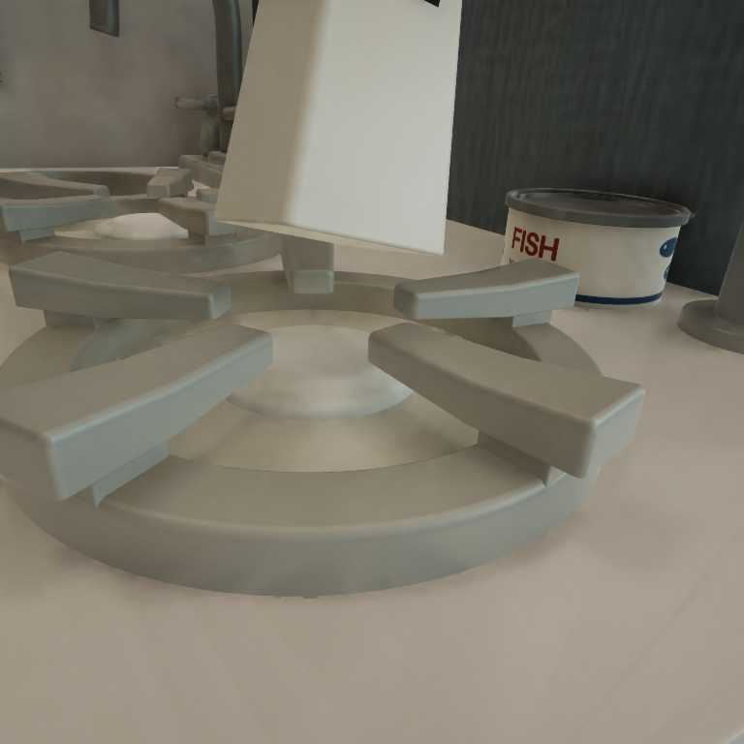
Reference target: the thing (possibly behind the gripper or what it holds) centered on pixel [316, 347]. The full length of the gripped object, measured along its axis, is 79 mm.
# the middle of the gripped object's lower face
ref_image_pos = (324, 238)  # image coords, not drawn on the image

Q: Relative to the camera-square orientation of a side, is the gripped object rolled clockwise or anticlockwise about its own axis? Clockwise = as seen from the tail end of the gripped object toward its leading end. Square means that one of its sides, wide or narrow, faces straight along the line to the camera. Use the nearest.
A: anticlockwise
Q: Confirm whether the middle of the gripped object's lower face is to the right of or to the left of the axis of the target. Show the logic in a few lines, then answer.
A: Leading end at (324, 238), target at (316, 347)
Gap along the axis ≈ 26.3 mm
Pushed straight on, it lands at (323, 354)
Its miss has a component of 7.6 px to the right
Scale that way ≈ 4.36 px/mm
Offset = 7.6 / 4.36 = 1.7 mm
So: right
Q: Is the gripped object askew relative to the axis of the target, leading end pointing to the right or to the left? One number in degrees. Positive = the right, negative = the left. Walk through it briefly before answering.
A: Leading end at (324, 238)
30 mm back along its center line: (346, 85)
If it were straight, that would be at (326, 75)
The difference has a component of 21.3 px to the right
At about 5.23 px/mm, that's 21.3 / 5.23 = 4.1 mm
Its tail end leans asin(4.1 / 30) = 8° that way, so its leading end points to the left
So: -8
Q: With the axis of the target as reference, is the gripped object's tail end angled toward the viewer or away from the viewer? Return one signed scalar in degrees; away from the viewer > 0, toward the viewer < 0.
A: 14
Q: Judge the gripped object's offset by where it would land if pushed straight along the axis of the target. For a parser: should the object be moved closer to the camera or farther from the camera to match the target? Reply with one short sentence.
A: It should be moved farther from the camera.
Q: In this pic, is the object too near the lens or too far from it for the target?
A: Too near
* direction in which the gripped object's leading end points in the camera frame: [-0.16, 0.97, 0.18]
